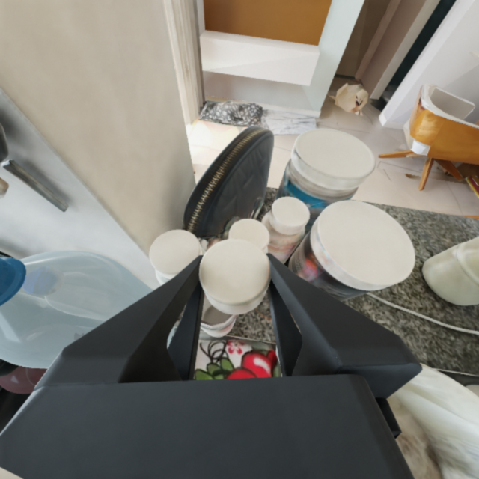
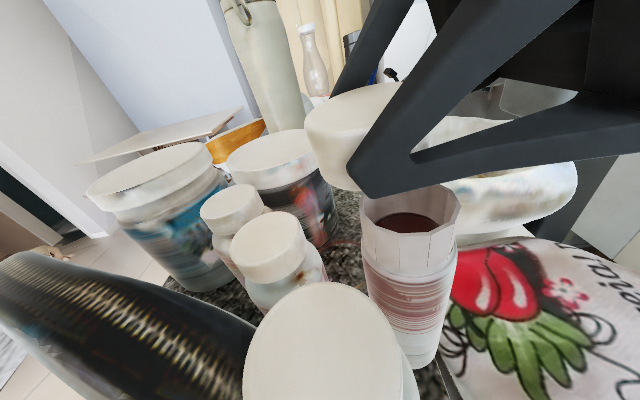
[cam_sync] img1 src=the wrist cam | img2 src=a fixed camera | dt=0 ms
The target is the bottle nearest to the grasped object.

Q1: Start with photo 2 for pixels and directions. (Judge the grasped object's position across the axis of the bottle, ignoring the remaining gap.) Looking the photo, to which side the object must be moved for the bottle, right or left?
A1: Right
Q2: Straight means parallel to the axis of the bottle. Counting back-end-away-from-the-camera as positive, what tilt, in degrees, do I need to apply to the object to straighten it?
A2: 5 degrees
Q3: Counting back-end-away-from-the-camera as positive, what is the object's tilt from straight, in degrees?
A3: -5 degrees
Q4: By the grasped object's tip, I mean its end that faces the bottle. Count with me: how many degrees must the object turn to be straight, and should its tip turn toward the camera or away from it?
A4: 5 degrees, toward the camera.
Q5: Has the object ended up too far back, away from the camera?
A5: Yes
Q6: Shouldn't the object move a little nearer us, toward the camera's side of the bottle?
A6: Yes
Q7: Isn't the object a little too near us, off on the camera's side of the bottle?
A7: No
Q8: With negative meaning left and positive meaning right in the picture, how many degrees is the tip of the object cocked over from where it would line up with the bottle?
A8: 2°
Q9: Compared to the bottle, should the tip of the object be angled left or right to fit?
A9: Left.
